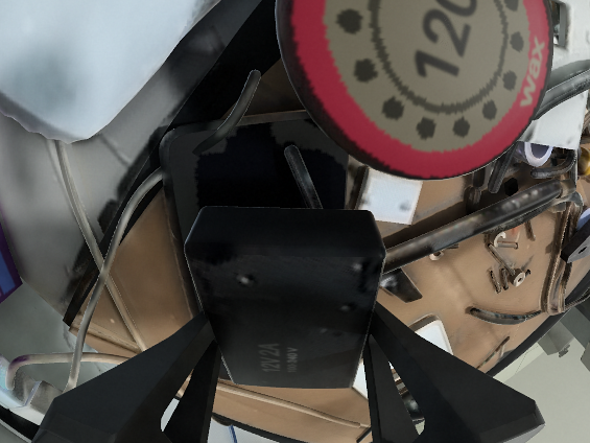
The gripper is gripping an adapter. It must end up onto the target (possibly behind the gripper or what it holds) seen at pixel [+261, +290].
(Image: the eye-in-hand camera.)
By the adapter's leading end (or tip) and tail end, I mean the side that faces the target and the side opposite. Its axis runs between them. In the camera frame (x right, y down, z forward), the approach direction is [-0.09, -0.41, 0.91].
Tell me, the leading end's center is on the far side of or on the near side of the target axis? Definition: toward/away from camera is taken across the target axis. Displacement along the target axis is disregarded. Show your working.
Leading end at (294, 303), target at (261, 290)
Gap along the axis ≈ 22.6 mm
Pushed straight on, it lands at (289, 271)
Its miss has a component of 16.4 px to the near side
Scale that way ≈ 1.65 px/mm
Offset = 16.4 / 1.65 = 9.9 mm
Answer: near side
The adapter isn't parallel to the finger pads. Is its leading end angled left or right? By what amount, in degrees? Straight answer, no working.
0°
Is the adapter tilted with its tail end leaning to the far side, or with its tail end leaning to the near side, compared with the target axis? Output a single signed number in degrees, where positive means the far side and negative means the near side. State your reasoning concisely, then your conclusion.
If it were straight, the adapter would be seen about 42° from end-on
It's seen about 52° from end-on
Its tail end leans 52 - 42 = 10° to the far side, so its leading end points to the near side
Answer: 10
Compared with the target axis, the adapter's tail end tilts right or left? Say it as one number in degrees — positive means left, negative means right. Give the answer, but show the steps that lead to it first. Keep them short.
Leading end at (294, 303)
20 mm back along its center line: (293, 346)
If it were straight, that would be at (300, 340)
The difference has a component of 6.8 px left
At about 2.82 px/mm, that's 6.8 / 2.82 = 2.4 mm
Its tail end leans asin(2.4 / 20) = 7° that way, so its leading end points right
Answer: 7
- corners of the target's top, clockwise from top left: (152, 127), (350, 117), (327, 375), (213, 382)
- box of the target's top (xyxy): [152, 117, 350, 382]
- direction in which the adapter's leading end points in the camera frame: [0.02, -0.56, 0.83]
